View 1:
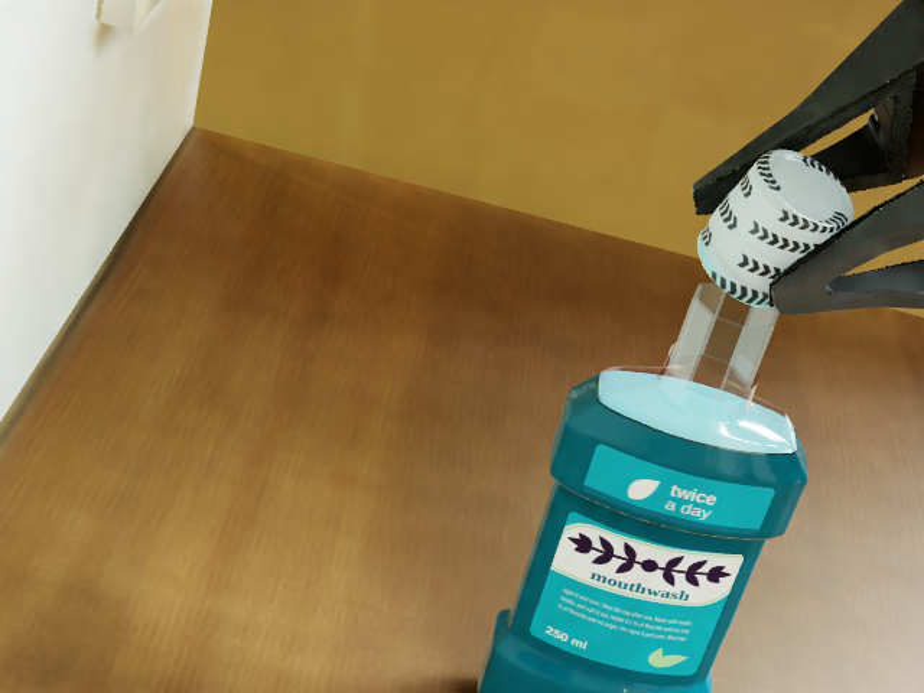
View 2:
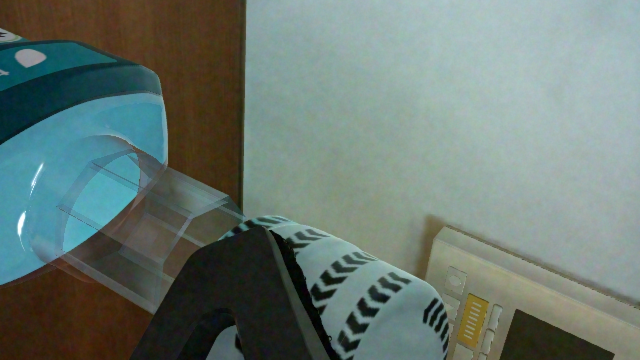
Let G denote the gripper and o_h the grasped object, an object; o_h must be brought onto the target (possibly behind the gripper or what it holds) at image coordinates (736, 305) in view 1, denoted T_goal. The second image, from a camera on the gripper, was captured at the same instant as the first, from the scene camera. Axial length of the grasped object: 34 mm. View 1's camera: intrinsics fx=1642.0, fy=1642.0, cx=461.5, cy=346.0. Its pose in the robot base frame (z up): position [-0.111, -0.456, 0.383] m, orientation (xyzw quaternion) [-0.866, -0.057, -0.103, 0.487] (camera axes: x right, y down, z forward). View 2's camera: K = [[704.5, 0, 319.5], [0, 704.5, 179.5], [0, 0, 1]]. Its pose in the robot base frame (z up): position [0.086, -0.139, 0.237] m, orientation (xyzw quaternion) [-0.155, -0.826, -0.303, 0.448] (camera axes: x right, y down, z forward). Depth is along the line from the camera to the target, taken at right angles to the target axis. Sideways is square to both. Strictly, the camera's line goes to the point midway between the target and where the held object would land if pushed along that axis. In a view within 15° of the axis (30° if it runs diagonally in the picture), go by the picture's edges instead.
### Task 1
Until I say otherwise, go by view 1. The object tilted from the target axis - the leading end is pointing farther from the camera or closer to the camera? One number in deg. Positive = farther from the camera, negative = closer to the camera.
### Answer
11
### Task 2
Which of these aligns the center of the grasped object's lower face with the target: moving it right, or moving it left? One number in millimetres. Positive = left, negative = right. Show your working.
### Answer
Leading end at (744, 267), target at (736, 305)
Gap along the axis ≈ 10.5 mm
Pushed straight on, it lands at (732, 298)
Its miss has a component of 5.8 px left
Scale that way ≈ 3.47 px/mm
Offset = 5.8 / 3.47 = 1.7 mm
Final answer: -1.7
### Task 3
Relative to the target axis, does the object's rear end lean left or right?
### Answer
right
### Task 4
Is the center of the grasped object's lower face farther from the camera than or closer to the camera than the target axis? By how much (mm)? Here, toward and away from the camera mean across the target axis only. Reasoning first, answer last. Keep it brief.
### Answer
View 1: leading end at (744, 267), target at (736, 305)
View 2: leading end at (250, 299), target at (202, 262)
Let g be the gap along the axis, d the offset away from view 1's camera, and s the offset to the right in view 1
s ≈ -1.7 mm
In view 1 it looks 11.0 mm out along the axis: 0.9 g + 0.44 d = 11.0
In view 2 it looks 1.7 mm across the axis (down is positive): 0.78 d + 0.62 s = 1.7
Solving: g = 10.5 mm, d = 3.5 mm
Final answer: 3.5 mm farther
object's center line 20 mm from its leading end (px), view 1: (781, 221)
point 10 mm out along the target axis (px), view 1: (747, 275)
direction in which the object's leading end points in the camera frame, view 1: [-0.40, 0.61, 0.68]
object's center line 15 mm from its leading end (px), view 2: (306, 331)
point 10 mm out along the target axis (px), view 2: (245, 285)
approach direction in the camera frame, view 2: [-0.83, -0.36, 0.41]
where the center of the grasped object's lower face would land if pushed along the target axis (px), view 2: (206, 275)
